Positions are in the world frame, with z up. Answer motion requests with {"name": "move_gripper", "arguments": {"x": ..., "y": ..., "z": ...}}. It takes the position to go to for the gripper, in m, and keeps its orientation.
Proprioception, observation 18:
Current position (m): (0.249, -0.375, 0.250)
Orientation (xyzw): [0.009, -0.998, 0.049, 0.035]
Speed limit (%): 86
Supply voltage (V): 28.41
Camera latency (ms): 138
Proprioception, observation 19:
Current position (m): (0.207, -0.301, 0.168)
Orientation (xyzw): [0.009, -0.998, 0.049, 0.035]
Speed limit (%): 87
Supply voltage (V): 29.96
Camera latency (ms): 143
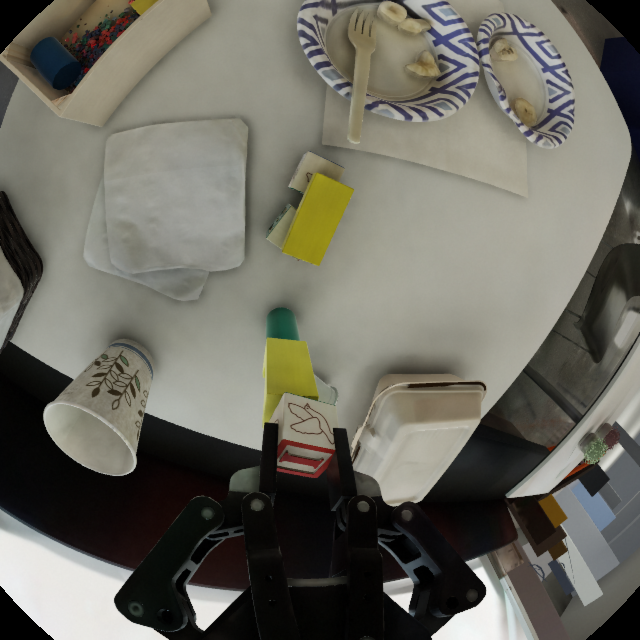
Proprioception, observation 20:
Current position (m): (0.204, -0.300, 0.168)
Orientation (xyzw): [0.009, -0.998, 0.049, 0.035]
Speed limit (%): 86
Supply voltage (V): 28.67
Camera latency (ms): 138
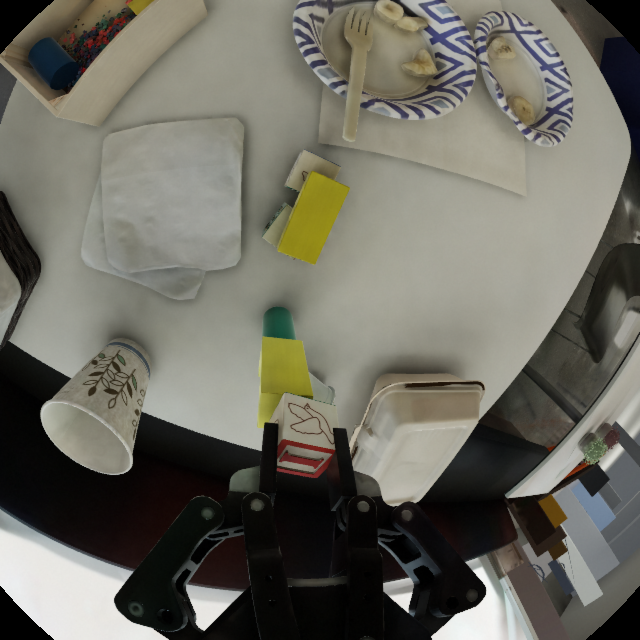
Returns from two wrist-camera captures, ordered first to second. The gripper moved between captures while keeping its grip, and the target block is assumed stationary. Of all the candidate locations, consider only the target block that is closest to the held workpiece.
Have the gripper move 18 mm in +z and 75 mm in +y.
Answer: {"name": "move_gripper", "arguments": {"x": 0.204, "y": -0.225, "z": 0.186}}

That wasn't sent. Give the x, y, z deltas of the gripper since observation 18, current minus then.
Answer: (-0.045, 0.075, -0.082)
